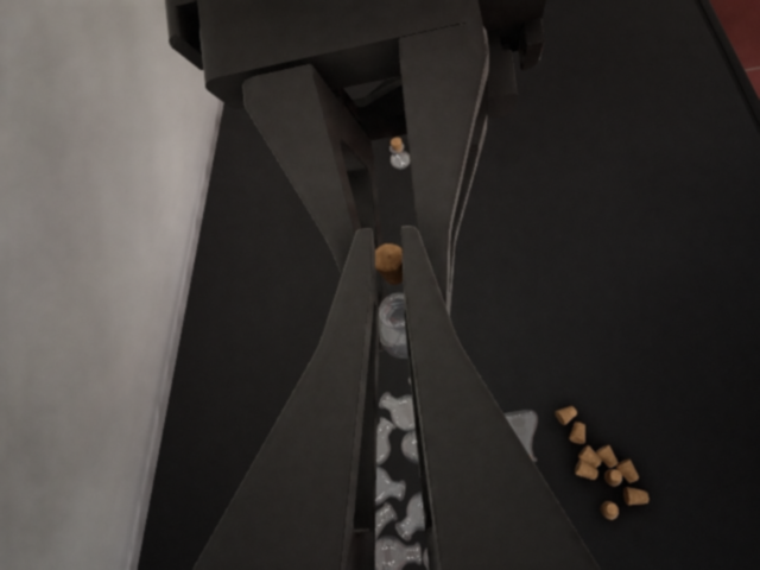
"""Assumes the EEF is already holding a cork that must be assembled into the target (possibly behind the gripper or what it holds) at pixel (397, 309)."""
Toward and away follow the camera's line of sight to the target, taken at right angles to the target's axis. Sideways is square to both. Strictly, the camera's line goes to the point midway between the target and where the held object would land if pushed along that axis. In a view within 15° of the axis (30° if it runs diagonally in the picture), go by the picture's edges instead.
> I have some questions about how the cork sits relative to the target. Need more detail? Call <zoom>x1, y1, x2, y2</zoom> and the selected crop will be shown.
<zoom>360, 230, 480, 350</zoom>
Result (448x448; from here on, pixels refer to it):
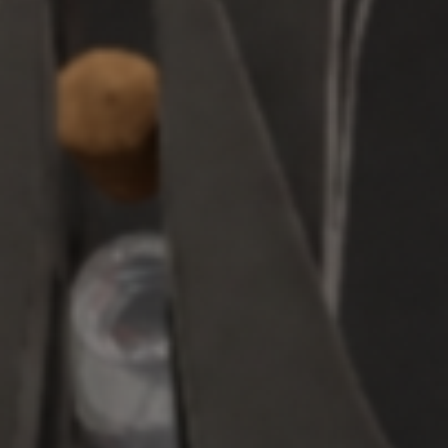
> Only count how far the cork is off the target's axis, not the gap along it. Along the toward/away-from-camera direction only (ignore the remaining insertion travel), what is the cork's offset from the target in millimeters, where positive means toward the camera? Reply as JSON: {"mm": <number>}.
{"mm": -2.0}
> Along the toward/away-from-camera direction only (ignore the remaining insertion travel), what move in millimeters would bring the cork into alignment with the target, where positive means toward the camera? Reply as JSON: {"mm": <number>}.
{"mm": 2.0}
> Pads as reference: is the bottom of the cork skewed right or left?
Right
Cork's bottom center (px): (134, 172)
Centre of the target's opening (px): (138, 295)
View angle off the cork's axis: 30°
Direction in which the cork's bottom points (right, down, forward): [0.23, 0.45, 0.86]
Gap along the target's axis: 12.6 mm
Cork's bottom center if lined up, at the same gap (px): (99, 218)
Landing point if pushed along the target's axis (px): (170, 253)
